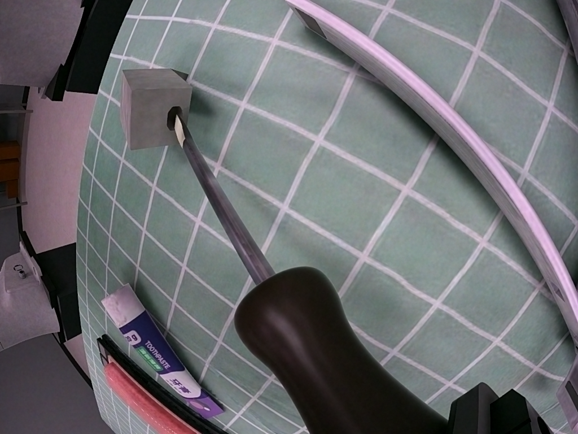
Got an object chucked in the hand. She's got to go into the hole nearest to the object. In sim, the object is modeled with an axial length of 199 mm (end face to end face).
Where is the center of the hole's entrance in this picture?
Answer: (174, 118)
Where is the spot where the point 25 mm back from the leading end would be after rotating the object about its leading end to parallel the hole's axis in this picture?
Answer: (192, 143)
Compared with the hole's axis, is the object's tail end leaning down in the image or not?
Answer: No
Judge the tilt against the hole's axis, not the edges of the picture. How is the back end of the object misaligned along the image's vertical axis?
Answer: Tilted up
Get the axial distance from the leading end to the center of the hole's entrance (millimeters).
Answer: 2.9 mm
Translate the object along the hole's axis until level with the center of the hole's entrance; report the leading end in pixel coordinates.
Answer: (174, 119)
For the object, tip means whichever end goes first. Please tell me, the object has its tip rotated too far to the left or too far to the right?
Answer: Too far to the right.
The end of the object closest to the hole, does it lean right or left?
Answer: It leans right.
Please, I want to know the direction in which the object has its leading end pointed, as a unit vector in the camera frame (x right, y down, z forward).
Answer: [-0.52, -0.64, 0.57]
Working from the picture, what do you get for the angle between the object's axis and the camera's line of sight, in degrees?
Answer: 25°
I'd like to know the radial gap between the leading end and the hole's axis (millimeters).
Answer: 0.3 mm
